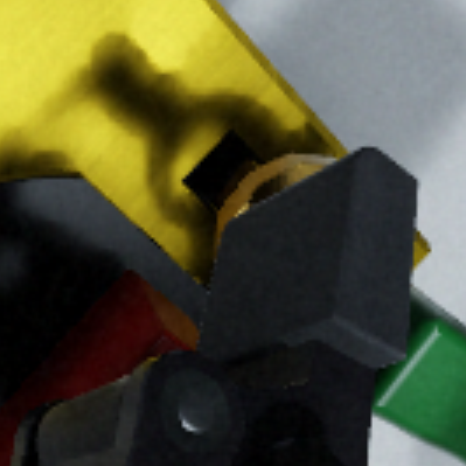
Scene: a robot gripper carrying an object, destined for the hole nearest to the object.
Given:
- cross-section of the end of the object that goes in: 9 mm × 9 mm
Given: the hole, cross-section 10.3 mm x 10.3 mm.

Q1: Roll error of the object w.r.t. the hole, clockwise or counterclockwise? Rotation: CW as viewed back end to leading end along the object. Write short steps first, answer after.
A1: Across its leading end, its midline runs from (230, 210) to (260, 171)
Matched to the hole, that would run from (228, 208) to (262, 173)
So it's rolled about 8° counterclockwise
=> Counterclockwise
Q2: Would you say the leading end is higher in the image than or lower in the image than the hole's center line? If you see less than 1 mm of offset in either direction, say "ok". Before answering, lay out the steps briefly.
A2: Leading end at (245, 190), hole at (229, 178)
Gap along the axis ≈ 0.8 mm
Pushed straight in, it lands at (243, 189)
Its miss has a component of 13.1 px toward the bottom of the picture
Scale that way ≈ 5.83 px/mm
Offset = 13.1 / 5.83 = 2.2 mm
=> Lower
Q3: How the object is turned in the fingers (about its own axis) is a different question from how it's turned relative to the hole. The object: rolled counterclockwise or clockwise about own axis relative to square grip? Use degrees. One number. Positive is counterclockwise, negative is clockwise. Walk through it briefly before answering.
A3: Across its leading end, its midline runs from (230, 210) to (260, 171)
Square in the fingers, that would run from (231, 210) to (259, 170)
So it's rolled about 2° clockwise
=> -2
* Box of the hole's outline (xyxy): [184, 133, 272, 222]
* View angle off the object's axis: 26°
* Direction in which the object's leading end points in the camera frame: [-0.52, -0.27, 0.81]
